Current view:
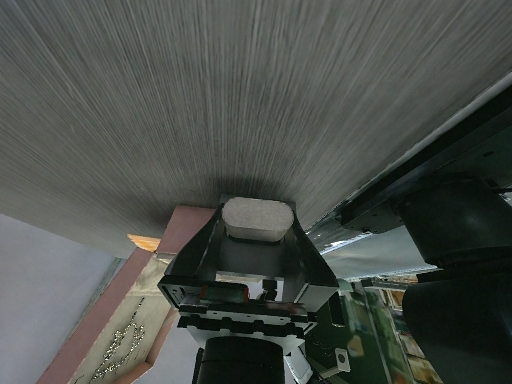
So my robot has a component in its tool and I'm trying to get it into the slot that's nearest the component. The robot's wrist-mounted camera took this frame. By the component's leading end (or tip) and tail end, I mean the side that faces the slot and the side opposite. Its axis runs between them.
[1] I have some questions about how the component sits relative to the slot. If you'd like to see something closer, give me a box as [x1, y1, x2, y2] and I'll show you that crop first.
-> [180, 160, 300, 280]
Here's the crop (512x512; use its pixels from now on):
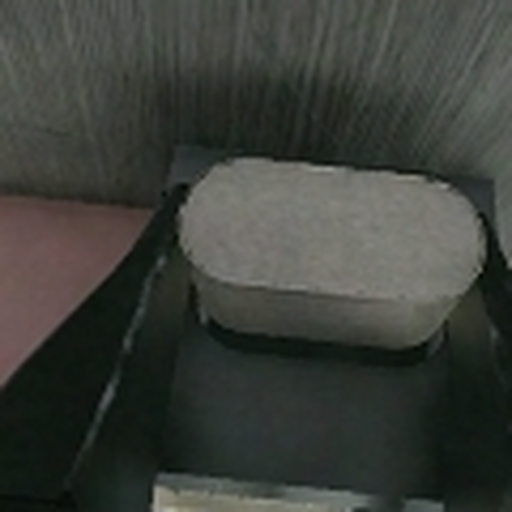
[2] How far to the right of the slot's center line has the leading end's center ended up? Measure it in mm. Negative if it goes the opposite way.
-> -1.0
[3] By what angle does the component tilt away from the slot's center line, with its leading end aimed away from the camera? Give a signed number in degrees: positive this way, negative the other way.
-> 4
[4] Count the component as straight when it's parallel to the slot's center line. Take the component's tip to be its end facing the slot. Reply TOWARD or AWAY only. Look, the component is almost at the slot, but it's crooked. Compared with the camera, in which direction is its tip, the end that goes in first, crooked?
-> AWAY
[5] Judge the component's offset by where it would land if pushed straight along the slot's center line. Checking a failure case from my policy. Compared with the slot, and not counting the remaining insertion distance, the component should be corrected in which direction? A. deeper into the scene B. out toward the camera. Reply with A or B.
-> B
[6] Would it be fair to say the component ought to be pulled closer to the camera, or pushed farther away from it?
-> pulled
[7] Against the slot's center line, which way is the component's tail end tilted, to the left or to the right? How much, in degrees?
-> 0°
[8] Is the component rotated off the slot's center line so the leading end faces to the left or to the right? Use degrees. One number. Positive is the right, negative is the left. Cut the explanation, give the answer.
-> 0
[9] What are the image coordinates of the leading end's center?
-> [322, 285]
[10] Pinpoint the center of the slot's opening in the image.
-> [322, 302]
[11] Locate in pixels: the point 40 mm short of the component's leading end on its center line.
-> [331, 230]
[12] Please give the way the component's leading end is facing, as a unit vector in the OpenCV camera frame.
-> [-0.05, 0.53, 0.85]
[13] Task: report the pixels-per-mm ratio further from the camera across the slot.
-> 3.2
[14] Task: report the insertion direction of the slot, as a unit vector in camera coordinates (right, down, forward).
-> [-0.07, 0.59, 0.81]
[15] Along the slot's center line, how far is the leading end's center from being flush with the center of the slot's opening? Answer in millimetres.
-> Unclear at this size: about 0 to 19 mm. A closer look would help.
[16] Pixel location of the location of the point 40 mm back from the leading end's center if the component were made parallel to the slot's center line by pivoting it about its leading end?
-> [333, 219]
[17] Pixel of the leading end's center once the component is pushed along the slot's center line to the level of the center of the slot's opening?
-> [320, 295]
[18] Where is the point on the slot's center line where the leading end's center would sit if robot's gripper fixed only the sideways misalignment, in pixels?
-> [324, 292]
